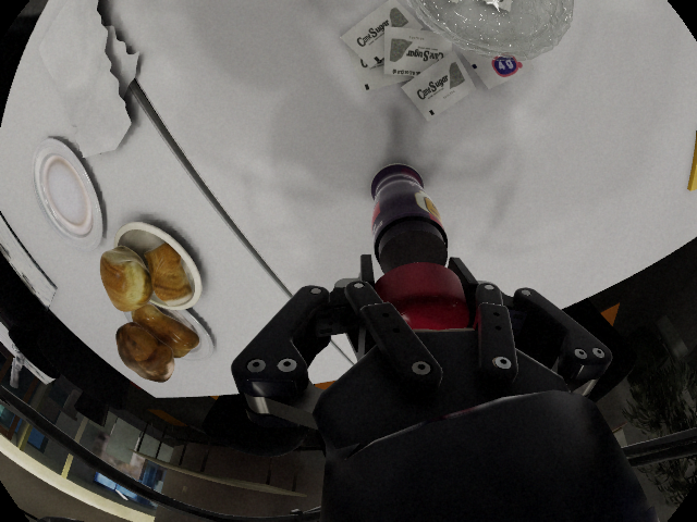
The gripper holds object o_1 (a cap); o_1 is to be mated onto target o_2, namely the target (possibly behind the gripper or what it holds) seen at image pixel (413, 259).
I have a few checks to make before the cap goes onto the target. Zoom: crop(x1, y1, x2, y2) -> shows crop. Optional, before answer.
crop(300, 170, 480, 350)
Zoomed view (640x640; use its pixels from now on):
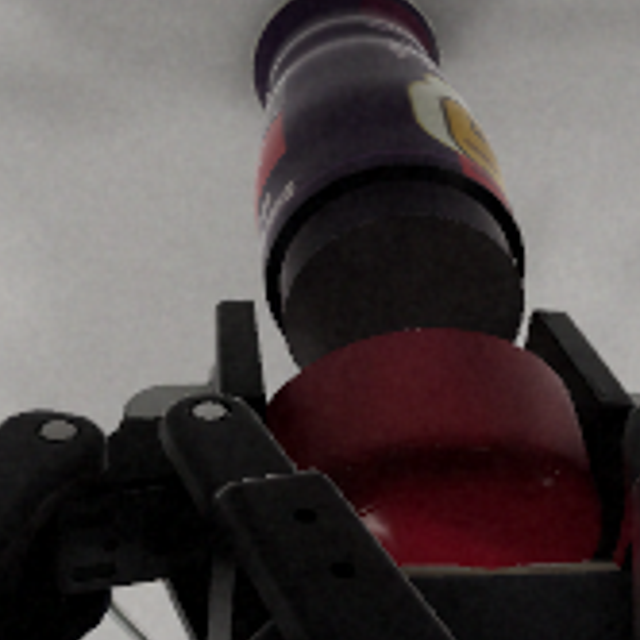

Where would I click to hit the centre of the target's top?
[405, 319]

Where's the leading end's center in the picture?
[413, 452]

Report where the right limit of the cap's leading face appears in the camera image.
[574, 420]

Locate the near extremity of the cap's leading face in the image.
[388, 330]

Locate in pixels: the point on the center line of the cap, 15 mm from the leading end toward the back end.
[425, 531]

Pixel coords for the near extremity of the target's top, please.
[384, 216]

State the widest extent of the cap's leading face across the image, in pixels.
330

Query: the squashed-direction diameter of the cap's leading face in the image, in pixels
221

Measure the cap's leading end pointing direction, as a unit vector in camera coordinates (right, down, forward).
[0.04, -0.65, 0.76]

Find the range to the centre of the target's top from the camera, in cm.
17.3 cm

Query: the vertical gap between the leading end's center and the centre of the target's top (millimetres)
28.0

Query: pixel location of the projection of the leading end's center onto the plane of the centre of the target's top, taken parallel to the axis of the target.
[392, 337]

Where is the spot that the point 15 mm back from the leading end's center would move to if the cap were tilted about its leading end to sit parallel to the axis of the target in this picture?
[425, 528]

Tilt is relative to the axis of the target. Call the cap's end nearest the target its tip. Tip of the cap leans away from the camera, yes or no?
No

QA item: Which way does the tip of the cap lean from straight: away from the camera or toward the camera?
The tip leans 3° toward the camera.

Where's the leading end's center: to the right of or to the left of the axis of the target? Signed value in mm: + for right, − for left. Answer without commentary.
-2.8

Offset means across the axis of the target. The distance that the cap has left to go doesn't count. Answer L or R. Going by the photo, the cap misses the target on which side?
L

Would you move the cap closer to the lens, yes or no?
Yes
